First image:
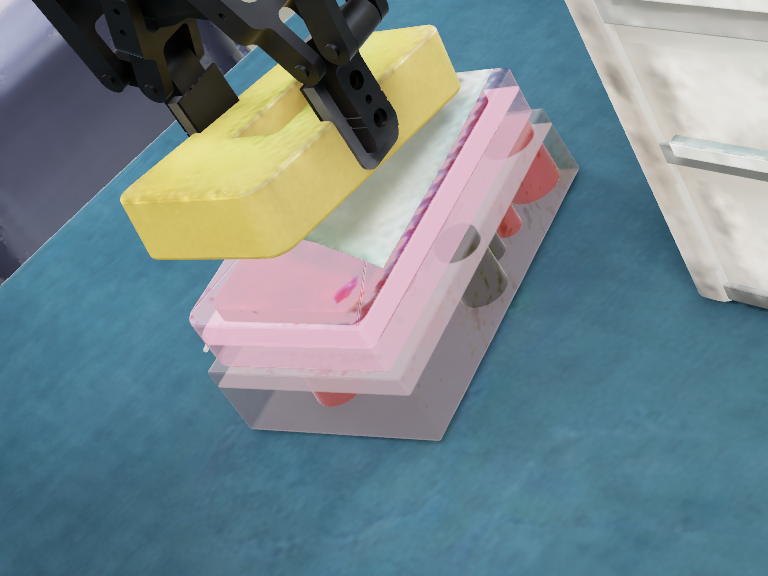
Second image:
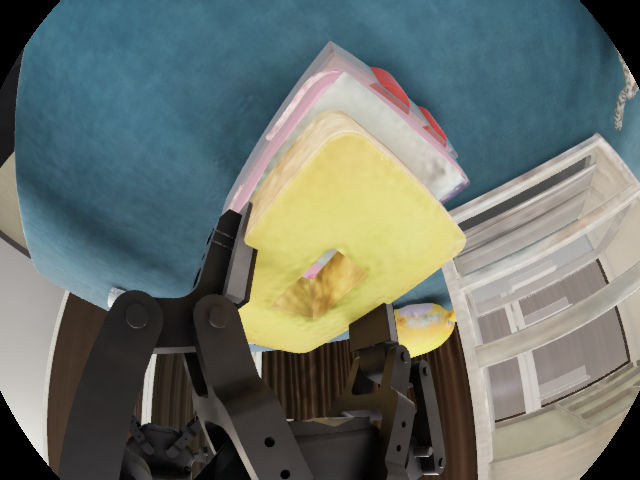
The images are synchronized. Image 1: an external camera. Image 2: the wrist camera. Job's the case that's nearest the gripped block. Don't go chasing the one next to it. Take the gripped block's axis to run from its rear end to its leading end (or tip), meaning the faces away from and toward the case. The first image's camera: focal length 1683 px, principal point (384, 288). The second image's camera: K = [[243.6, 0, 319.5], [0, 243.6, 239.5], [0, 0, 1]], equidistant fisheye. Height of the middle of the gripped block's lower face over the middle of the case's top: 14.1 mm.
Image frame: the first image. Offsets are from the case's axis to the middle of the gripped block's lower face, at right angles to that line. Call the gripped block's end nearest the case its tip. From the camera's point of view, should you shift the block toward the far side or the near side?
The near side
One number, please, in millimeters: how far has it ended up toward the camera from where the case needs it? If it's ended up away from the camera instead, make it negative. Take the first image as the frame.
-2.6 mm
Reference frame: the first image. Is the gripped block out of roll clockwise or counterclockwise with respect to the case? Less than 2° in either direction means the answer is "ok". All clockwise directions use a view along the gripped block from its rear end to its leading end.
Clockwise
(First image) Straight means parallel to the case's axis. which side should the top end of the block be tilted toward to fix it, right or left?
left
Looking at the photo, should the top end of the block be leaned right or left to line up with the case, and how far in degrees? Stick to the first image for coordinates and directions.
Left, 6°
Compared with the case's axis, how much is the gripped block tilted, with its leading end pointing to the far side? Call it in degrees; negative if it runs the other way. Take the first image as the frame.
-10
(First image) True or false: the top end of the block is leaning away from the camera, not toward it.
True
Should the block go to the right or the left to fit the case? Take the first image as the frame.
It should go to the right.
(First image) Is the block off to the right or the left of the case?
It's off to the left.
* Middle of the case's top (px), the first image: (346, 192)
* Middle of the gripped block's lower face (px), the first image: (309, 171)
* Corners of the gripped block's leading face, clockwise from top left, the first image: (142, 262), (330, 97), (470, 82), (283, 260)
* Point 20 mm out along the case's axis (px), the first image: (320, 151)
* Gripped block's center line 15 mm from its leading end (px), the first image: (291, 134)
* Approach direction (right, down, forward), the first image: [0.45, 0.69, 0.57]
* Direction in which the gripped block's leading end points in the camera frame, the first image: [0.40, 0.82, 0.42]
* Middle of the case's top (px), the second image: (323, 226)
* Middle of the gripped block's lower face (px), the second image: (309, 250)
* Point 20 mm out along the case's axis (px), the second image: (326, 261)
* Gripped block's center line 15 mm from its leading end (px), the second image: (312, 276)
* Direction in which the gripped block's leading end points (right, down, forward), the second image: [-0.11, -0.68, 0.73]
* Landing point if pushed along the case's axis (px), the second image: (308, 225)
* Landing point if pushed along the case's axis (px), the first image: (328, 200)
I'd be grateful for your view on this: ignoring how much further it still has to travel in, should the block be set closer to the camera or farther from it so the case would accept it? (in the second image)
farther
